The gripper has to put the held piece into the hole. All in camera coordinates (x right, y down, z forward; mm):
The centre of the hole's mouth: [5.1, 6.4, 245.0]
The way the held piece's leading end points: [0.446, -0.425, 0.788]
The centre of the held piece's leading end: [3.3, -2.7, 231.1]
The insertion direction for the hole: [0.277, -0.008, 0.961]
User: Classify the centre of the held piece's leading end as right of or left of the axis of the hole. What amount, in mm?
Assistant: right, 2.1 mm
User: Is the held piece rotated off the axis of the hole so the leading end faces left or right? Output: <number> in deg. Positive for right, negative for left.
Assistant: +12
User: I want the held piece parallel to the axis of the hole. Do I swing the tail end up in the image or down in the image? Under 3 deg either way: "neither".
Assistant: up
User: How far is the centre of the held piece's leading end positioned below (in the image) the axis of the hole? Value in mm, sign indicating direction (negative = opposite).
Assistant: -9.2
